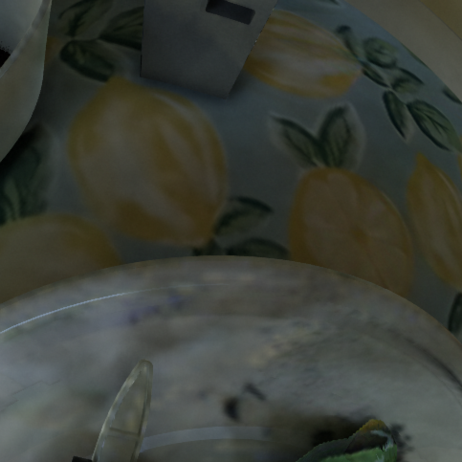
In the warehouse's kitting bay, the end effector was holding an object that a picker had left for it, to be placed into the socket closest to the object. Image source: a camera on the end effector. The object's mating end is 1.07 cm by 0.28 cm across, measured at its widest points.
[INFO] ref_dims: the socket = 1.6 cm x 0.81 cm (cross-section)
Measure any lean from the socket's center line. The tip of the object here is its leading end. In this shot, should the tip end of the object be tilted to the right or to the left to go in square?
It should be tilted to the left.
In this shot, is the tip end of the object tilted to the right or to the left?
It's tilted to the right.
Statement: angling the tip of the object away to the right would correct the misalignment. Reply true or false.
false
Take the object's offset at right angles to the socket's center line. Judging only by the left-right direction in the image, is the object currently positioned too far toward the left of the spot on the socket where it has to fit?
No
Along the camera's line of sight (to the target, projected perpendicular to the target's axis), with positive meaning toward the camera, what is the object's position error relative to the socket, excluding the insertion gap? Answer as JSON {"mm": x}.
{"mm": -3.5}
